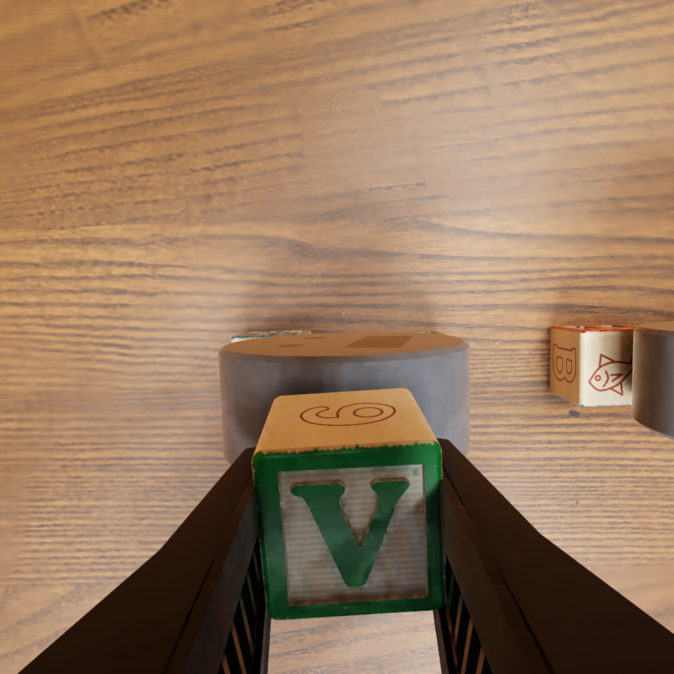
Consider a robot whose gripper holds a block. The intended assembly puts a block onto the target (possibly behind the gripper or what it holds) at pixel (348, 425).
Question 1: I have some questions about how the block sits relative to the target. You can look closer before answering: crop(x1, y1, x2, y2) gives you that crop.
crop(210, 310, 480, 580)
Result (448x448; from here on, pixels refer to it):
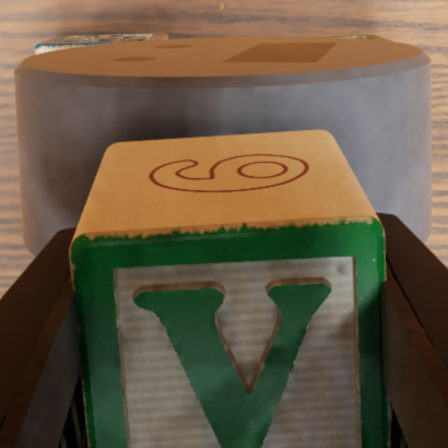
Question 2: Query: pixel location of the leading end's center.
(225, 242)
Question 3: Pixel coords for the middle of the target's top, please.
(229, 191)
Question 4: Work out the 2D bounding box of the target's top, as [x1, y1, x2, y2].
[164, 78, 292, 302]
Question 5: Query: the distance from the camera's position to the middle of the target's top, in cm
11.9 cm
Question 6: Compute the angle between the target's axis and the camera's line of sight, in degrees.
15
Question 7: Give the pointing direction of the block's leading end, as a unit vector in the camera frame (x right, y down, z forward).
[-0.01, -0.18, 0.98]
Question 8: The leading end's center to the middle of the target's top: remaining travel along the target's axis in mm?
10.9 mm
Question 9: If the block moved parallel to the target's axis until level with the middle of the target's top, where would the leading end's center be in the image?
(223, 217)
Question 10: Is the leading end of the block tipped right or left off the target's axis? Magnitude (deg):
0°
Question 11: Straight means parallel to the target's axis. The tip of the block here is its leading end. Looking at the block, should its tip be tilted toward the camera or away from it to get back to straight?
away
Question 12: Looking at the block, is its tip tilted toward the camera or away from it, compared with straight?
toward
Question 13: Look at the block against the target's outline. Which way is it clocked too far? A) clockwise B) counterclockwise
B
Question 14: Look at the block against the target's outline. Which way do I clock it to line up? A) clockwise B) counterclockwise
A
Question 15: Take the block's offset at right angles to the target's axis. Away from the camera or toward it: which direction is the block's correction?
Toward the camera.
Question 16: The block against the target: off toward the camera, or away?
away
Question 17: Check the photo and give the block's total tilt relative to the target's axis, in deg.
5
